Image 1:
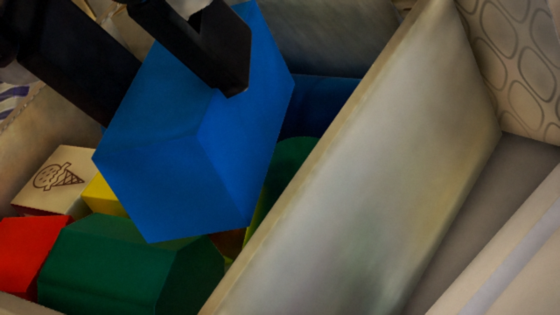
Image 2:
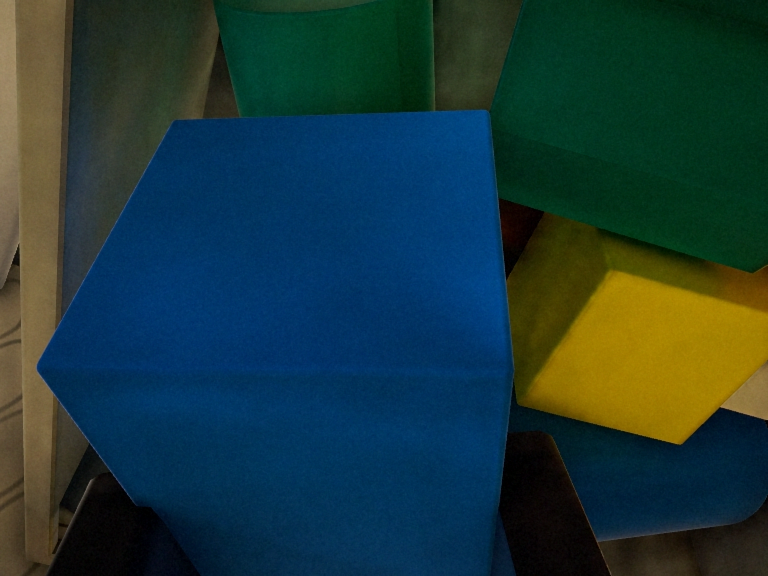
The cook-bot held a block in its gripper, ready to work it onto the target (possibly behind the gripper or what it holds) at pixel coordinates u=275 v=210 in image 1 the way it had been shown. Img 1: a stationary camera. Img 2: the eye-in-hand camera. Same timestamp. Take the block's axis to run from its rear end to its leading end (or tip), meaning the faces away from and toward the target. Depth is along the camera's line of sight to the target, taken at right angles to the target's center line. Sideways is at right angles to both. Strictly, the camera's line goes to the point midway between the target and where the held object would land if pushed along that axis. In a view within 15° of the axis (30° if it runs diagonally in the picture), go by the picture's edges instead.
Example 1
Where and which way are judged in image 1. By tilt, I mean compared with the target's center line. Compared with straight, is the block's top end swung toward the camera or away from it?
The top end is swung away from the camera.
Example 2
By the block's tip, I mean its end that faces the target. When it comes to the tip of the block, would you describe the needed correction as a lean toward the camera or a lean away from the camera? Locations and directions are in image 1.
Away
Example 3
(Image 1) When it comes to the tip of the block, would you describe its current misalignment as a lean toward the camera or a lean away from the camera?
Toward
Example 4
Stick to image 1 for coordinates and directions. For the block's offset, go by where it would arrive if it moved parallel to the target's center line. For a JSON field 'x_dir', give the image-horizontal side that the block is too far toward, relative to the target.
left
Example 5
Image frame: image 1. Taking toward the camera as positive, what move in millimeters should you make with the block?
4.0 mm
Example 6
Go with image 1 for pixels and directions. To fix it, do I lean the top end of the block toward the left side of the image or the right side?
Left side
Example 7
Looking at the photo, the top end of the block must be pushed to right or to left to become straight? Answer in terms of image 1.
left
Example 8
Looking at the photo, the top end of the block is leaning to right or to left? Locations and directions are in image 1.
right
